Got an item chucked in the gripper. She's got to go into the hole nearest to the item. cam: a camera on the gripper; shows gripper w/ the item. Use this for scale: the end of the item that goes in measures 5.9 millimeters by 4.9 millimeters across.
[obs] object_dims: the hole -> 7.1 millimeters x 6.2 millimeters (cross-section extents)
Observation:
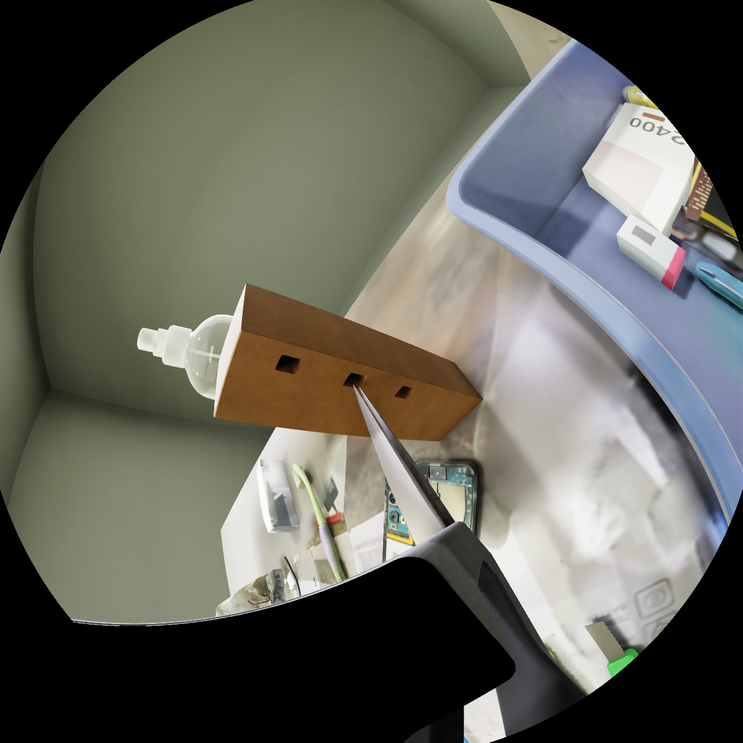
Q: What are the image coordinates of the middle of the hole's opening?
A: (355, 380)

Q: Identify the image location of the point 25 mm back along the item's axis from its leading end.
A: (385, 442)

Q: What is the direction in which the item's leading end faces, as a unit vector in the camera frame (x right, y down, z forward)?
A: [-0.38, -0.63, 0.68]

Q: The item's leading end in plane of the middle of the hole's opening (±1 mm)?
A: yes

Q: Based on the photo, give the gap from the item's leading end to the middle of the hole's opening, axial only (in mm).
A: 0

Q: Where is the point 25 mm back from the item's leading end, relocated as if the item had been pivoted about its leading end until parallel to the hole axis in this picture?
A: (381, 445)

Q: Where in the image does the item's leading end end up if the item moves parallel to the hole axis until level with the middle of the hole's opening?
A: (356, 385)

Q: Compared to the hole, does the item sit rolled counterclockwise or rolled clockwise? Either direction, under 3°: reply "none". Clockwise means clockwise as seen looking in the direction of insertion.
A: clockwise

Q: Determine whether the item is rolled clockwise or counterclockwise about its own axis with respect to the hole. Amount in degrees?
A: 10° clockwise

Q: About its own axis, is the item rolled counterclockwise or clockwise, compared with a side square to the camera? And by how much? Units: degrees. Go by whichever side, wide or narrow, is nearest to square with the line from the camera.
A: 30° counterclockwise

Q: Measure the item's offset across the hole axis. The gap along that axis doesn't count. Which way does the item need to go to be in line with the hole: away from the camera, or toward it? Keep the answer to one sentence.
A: It needs to go toward the camera.

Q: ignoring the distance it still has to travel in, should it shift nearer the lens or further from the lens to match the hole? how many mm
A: nearer the lens, 3 mm

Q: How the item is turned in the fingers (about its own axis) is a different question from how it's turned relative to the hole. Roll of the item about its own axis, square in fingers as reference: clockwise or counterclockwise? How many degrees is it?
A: 7° counterclockwise

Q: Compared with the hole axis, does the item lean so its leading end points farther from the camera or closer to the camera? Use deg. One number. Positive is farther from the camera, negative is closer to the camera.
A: +1

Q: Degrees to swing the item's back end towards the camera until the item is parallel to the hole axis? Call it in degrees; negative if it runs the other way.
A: -1

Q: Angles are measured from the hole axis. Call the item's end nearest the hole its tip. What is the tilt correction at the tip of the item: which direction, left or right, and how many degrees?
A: Right, 3°

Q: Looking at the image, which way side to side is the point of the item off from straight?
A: Left

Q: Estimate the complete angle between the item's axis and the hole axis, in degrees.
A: 3
